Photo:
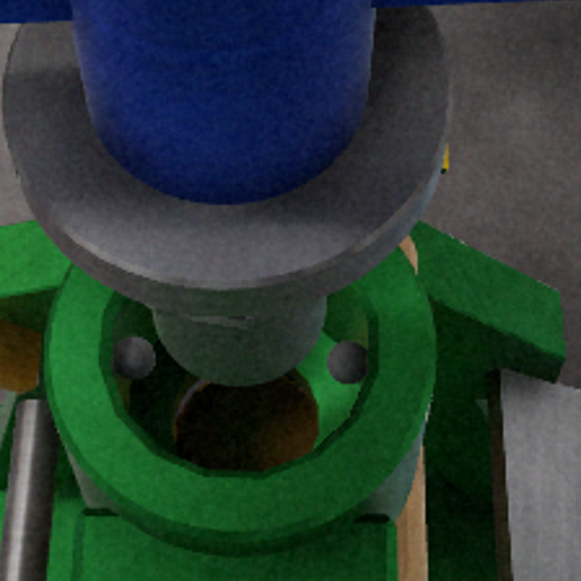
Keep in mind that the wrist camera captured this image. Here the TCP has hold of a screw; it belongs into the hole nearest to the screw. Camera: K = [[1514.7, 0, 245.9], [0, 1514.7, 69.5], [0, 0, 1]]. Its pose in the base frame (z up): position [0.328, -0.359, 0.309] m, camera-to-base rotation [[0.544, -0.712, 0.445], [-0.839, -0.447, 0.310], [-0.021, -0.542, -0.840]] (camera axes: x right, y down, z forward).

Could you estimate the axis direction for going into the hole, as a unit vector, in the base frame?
[0.00, 0.00, -1.00]

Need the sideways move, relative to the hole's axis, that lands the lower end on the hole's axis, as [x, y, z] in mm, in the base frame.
[1.4, 1.4, 0.0]

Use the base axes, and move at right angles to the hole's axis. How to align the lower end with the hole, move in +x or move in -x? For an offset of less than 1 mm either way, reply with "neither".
+x

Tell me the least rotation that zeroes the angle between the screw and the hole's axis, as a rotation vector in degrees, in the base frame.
[0, 0, 0]

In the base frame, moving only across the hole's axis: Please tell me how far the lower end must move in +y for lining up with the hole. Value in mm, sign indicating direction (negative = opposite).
+1.4

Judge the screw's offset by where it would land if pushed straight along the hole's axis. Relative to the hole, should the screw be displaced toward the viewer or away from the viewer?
Away from the viewer

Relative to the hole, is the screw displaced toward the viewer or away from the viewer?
Toward the viewer
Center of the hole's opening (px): (238, 340)
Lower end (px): (239, 312)
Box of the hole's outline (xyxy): [107, 224, 369, 469]
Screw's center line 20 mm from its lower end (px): (232, 173)
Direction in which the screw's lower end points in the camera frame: [0.02, 0.54, 0.84]
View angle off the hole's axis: 23 degrees
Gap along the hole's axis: 9.7 mm
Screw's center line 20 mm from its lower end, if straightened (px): (231, 173)
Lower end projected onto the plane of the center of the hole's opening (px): (243, 364)
